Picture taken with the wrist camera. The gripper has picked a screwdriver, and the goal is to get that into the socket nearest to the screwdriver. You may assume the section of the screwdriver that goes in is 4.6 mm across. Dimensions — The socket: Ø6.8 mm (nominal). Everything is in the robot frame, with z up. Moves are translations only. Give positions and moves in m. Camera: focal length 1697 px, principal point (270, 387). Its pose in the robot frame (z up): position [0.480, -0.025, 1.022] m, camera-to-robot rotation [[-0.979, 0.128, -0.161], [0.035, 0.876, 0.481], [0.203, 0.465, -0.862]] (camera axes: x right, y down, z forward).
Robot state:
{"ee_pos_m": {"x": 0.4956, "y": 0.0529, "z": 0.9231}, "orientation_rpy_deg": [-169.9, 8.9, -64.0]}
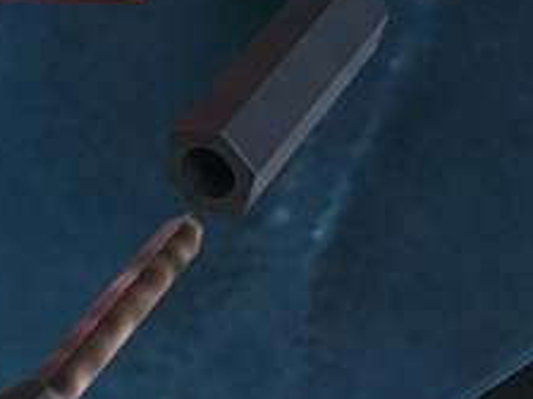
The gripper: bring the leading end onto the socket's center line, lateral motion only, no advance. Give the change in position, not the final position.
{"x": 0.0032, "y": 0.0017, "z": -0.0030}
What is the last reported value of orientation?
[-169.9, 8.9, -64.0]
